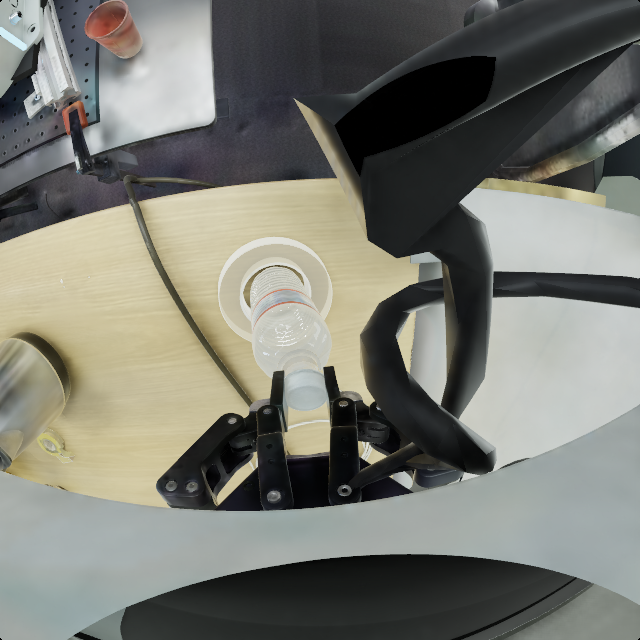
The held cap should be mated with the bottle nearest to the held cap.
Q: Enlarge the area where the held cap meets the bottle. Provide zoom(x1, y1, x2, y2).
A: zoom(250, 320, 350, 420)
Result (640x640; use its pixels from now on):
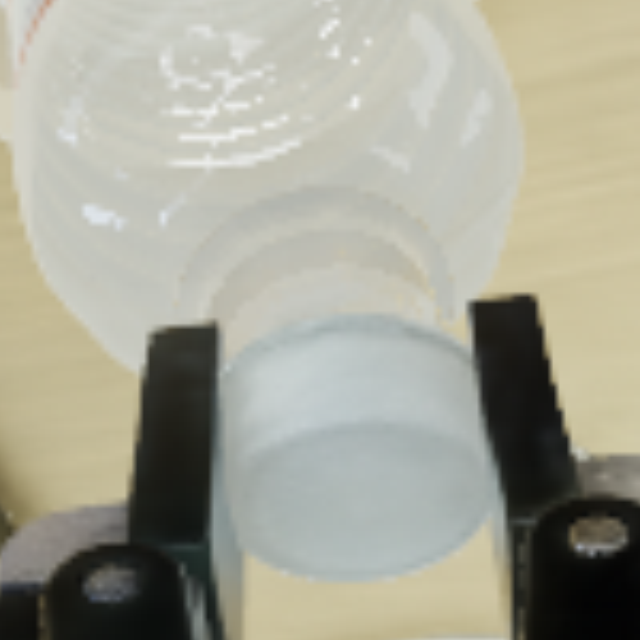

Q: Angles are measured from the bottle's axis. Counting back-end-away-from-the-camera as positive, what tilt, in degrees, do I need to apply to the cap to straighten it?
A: -12.9 degrees

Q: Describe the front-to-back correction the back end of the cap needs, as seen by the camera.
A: Leaning toward the camera

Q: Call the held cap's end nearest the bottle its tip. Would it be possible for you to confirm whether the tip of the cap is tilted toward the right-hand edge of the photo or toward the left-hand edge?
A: It is tilted toward the right-hand edge.

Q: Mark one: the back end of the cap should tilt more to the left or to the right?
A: right

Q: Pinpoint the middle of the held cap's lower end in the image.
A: [350, 410]

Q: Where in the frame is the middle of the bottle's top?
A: [333, 371]

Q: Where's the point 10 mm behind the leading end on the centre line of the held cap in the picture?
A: [357, 490]

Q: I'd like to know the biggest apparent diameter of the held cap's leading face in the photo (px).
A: 293 px

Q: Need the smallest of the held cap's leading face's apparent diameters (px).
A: 187 px

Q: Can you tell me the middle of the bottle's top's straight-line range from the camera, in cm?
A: 20.7 cm

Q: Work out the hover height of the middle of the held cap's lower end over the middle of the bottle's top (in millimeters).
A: 10.5 mm

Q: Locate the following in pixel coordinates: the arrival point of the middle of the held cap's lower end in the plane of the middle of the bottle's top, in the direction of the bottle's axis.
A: [332, 352]

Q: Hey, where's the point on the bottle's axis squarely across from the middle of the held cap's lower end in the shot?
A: [351, 429]
